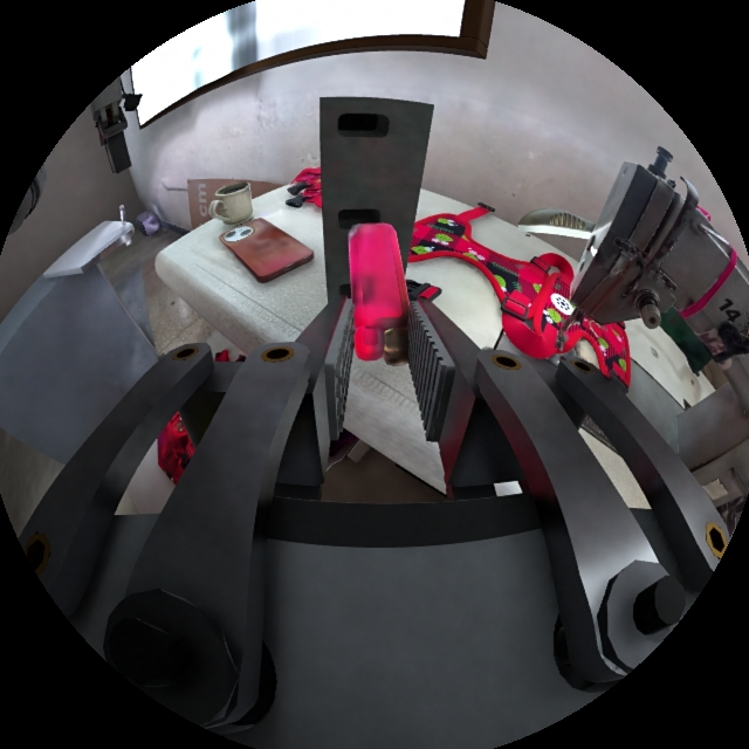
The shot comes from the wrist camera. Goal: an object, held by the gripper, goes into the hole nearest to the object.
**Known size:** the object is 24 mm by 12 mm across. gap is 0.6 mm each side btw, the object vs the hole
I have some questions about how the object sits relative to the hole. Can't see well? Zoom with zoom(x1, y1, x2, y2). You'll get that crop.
zoom(240, 140, 460, 360)
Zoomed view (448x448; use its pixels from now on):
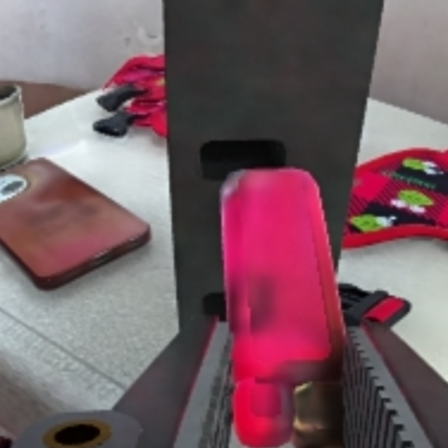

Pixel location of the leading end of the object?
(267, 180)

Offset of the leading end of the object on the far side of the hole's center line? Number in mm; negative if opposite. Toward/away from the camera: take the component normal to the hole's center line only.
-2

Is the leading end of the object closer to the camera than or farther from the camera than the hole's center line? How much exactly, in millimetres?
2 mm closer

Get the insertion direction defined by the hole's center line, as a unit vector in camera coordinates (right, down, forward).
[-0.15, -0.84, 0.52]

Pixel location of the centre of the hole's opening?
(242, 159)

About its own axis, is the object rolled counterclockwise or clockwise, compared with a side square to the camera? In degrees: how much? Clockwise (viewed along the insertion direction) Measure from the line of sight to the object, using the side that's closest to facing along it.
8° clockwise

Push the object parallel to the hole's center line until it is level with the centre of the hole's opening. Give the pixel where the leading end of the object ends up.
(256, 148)

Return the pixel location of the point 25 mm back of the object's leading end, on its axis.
(276, 251)

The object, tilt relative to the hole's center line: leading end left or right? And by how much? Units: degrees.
7° right

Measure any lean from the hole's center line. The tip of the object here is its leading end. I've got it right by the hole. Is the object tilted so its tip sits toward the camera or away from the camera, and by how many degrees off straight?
Tip toward the camera, 14°

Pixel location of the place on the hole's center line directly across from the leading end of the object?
(251, 192)

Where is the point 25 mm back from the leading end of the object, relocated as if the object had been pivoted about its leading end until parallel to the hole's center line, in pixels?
(283, 229)
